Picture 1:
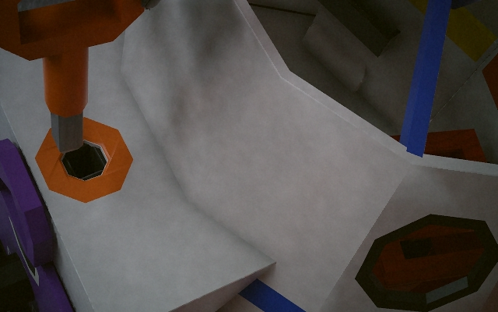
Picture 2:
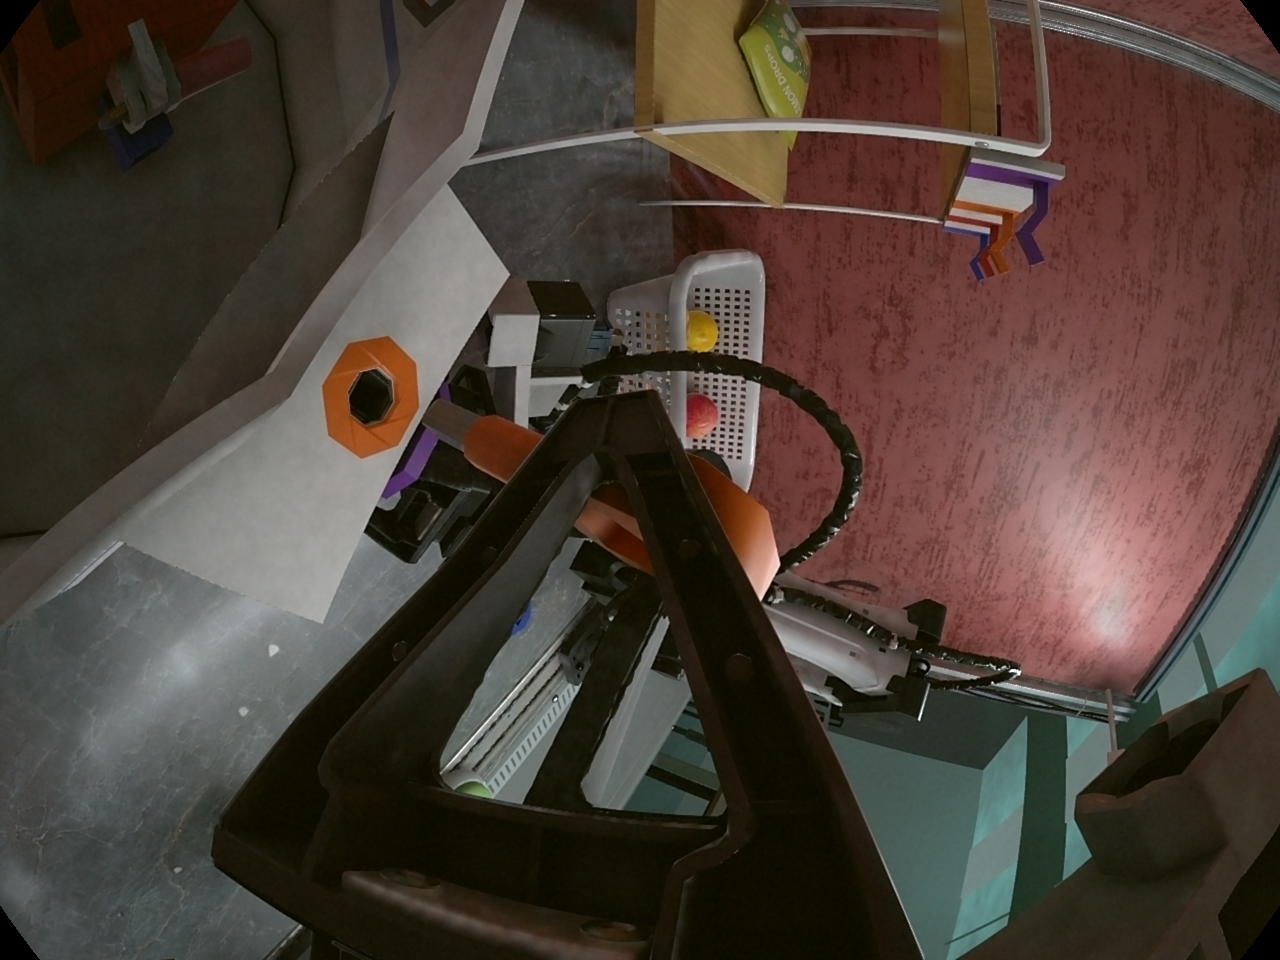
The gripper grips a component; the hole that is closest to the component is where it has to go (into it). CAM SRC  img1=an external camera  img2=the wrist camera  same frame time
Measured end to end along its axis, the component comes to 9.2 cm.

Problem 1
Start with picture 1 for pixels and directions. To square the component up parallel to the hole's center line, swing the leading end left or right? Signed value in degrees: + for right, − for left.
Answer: -3
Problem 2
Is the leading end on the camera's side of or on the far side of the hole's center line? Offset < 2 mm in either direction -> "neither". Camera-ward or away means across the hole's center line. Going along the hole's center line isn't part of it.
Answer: camera's side
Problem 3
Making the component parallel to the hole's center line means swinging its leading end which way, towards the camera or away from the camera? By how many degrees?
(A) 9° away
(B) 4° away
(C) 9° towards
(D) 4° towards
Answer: A
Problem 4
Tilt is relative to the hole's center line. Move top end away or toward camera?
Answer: toward
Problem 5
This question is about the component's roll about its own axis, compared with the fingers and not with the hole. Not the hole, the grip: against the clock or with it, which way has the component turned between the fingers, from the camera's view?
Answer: against
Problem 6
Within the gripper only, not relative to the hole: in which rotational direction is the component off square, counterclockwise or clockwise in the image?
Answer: Counterclockwise
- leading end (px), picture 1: (67, 145)
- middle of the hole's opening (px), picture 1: (84, 158)
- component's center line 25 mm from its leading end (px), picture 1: (66, 95)
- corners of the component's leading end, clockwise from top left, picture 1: (53, 140), (73, 135), (80, 150), (61, 155)
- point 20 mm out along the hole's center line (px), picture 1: (87, 131)
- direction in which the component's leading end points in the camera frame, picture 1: [-0.18, 0.60, 0.78]
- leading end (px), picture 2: (433, 415)
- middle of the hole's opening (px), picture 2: (373, 397)
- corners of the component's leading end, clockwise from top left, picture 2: (433, 397), (448, 412), (433, 432), (418, 418)
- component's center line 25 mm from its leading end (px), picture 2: (492, 444)
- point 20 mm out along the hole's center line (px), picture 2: (417, 405)
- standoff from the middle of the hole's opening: 18 mm
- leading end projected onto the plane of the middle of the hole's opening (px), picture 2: (393, 407)
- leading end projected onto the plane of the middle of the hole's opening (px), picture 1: (65, 169)
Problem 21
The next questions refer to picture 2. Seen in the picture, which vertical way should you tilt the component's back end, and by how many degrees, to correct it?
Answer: Up, 8°
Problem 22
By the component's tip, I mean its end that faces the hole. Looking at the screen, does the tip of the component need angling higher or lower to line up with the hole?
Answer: Lower
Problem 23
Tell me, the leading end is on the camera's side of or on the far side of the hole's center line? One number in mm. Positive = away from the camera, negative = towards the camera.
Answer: 8
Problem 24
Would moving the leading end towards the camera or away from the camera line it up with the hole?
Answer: towards
